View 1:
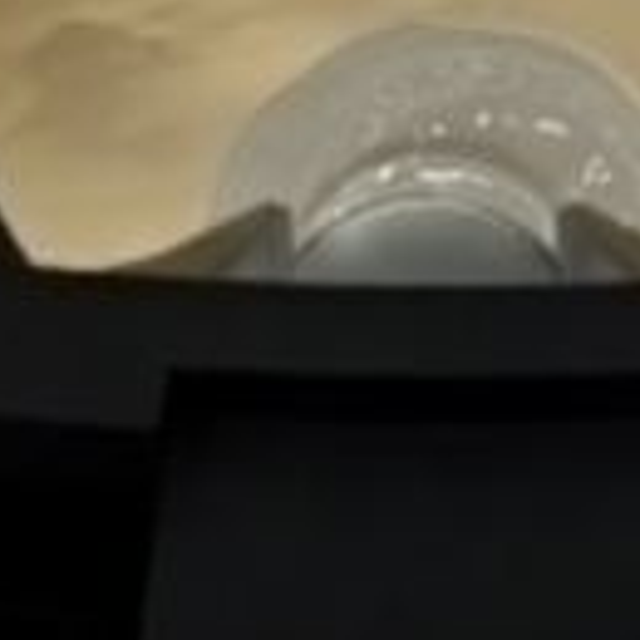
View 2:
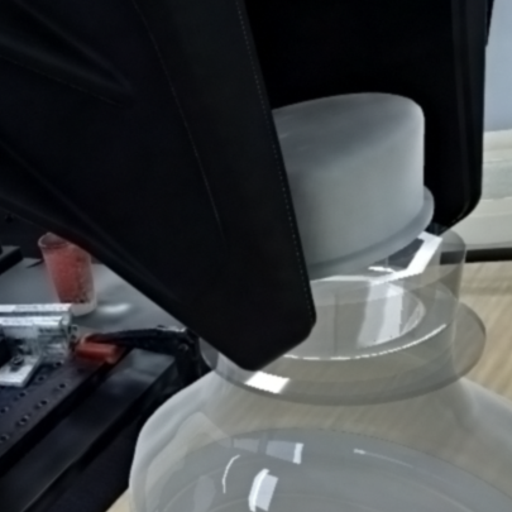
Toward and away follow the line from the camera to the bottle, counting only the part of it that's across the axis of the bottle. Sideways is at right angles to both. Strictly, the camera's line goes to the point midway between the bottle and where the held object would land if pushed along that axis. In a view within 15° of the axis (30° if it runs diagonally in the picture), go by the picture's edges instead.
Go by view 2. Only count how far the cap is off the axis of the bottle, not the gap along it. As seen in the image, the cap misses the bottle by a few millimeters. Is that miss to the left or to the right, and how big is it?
To the left, 4 mm
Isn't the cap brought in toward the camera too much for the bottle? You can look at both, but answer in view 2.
No
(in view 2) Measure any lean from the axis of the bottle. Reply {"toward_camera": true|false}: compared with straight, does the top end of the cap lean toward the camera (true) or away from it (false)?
{"toward_camera": true}
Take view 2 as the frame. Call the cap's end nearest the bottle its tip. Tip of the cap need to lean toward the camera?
Yes
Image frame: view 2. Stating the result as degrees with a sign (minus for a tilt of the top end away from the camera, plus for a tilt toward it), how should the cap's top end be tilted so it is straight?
-4°
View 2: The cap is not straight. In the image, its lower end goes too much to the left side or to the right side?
right
